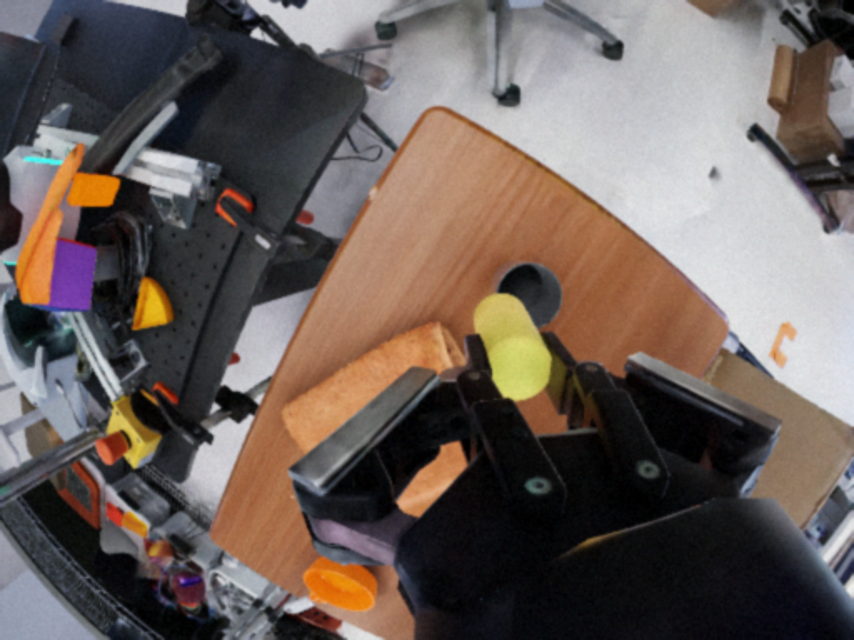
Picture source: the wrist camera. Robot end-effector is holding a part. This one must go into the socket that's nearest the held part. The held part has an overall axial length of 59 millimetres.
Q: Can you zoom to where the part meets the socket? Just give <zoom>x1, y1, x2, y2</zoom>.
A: <zoom>390, 210, 600, 420</zoom>
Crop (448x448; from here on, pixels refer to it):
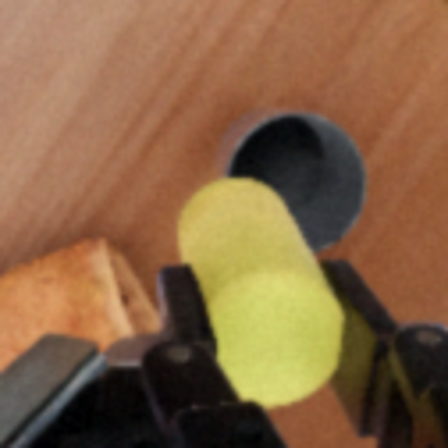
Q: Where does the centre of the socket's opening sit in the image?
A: [296, 185]
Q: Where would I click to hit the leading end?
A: [234, 231]
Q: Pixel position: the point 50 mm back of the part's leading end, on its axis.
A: [265, 321]
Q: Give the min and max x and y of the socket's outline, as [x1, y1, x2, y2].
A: [228, 116, 362, 252]
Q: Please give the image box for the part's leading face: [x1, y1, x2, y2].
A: [177, 177, 290, 283]
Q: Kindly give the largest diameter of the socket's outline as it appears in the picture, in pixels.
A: 138 px
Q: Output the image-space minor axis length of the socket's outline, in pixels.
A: 133 px
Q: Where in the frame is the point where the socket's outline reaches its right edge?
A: [363, 187]
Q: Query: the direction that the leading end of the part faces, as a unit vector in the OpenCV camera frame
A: [0.05, -0.37, 0.93]
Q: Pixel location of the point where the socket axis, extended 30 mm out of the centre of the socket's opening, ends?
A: [313, 199]
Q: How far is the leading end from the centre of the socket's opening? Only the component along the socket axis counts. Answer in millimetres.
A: Hard to tell when looking along the axis: roughly 30 to 55 mm. A look from the side would settle it.
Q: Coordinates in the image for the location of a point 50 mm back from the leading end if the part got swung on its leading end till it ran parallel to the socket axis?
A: [252, 278]
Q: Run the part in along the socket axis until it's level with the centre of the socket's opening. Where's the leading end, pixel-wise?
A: [225, 210]
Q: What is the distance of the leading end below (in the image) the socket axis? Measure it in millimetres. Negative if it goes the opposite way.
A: 8.1
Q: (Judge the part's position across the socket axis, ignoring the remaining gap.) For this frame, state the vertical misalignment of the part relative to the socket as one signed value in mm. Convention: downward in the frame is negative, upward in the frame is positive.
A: -8.1 mm
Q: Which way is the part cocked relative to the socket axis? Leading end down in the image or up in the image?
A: Up
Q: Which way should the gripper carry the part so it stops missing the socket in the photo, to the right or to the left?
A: It should carry it to the right.
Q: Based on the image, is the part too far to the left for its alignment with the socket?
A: Yes
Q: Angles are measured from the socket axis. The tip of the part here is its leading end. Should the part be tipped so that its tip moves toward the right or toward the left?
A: Its tip should move toward the right.
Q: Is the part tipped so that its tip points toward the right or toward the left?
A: Its tip points toward the left.
